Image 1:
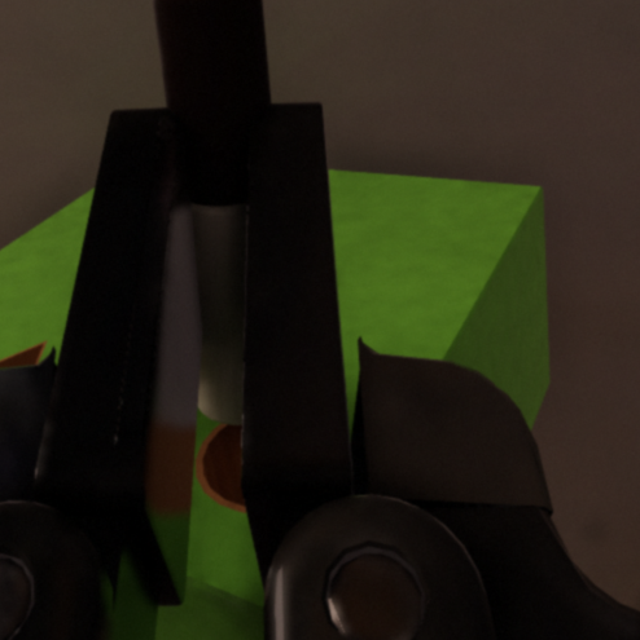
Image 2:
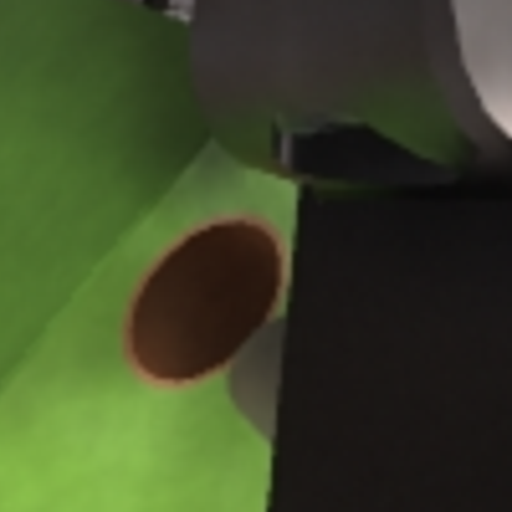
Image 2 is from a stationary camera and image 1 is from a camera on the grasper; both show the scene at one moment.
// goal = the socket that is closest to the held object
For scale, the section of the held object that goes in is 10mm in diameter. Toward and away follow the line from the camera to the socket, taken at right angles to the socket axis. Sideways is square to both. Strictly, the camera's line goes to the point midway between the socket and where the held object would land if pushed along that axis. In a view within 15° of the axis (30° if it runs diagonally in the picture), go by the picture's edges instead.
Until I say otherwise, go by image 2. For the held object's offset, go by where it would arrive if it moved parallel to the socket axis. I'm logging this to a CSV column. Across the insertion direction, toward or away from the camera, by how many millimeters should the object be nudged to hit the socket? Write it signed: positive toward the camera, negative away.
2.7
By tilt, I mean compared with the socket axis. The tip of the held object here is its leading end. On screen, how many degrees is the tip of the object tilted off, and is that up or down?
5°, up
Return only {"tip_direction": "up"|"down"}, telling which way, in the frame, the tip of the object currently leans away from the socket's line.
{"tip_direction": "up"}
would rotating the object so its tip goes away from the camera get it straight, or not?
no
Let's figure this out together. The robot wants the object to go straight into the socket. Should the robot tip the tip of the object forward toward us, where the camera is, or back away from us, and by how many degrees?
Forward toward us, 5 degrees.
